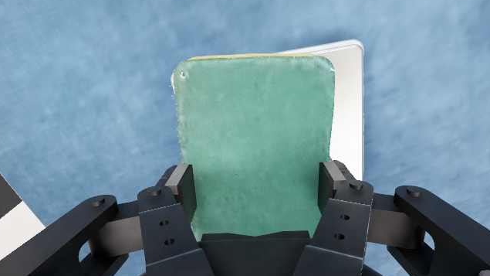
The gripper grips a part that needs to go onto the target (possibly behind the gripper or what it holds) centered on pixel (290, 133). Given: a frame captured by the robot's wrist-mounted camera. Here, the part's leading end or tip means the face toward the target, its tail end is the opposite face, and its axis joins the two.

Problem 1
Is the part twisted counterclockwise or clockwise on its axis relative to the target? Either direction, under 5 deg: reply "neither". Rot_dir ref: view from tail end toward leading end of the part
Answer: Clockwise
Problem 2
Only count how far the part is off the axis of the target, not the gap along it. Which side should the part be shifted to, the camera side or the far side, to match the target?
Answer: The far side, 4 mm.
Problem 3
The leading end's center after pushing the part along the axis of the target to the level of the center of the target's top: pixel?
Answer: (256,131)
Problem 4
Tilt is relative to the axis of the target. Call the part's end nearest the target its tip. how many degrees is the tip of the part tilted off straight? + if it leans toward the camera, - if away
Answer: -7.7°
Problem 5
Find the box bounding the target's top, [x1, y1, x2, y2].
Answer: [202, 42, 364, 201]
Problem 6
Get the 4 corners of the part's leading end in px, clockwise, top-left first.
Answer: (180,56), (322,51), (314,239), (202,240)
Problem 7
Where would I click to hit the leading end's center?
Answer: (254,157)
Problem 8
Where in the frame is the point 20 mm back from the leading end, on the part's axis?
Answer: (253,171)
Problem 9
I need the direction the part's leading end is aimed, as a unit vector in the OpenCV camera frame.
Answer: [0.02, -0.34, 0.94]
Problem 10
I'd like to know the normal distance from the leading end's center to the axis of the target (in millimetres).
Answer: 23 mm
